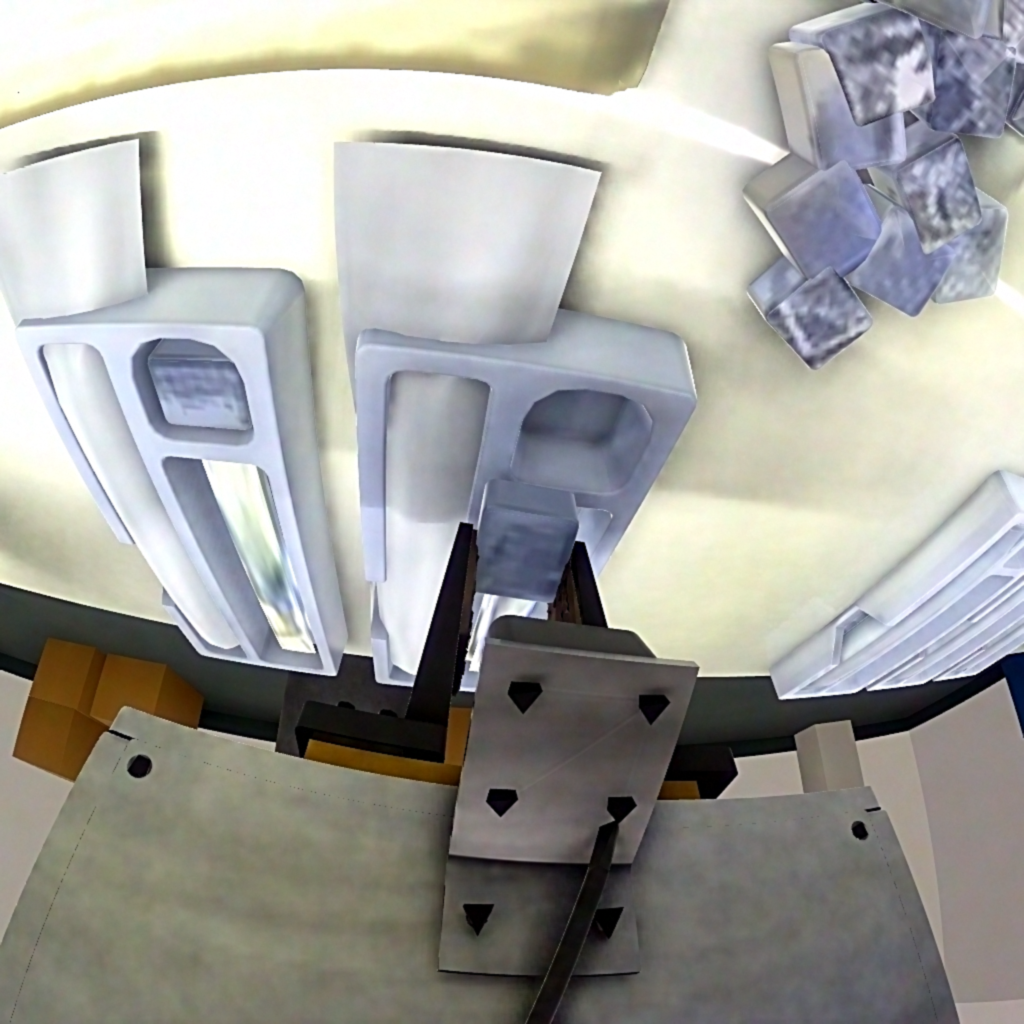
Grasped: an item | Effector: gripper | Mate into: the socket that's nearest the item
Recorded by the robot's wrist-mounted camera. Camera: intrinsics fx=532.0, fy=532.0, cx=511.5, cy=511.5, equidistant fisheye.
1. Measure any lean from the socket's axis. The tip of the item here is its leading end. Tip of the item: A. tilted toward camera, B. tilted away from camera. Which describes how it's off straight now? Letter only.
B

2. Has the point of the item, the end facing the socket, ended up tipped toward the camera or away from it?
Away from it

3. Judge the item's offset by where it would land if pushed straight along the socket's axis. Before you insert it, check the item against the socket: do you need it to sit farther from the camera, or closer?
Closer

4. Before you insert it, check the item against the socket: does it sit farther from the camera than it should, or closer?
Farther

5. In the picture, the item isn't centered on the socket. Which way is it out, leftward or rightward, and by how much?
Leftward, 19.5 mm
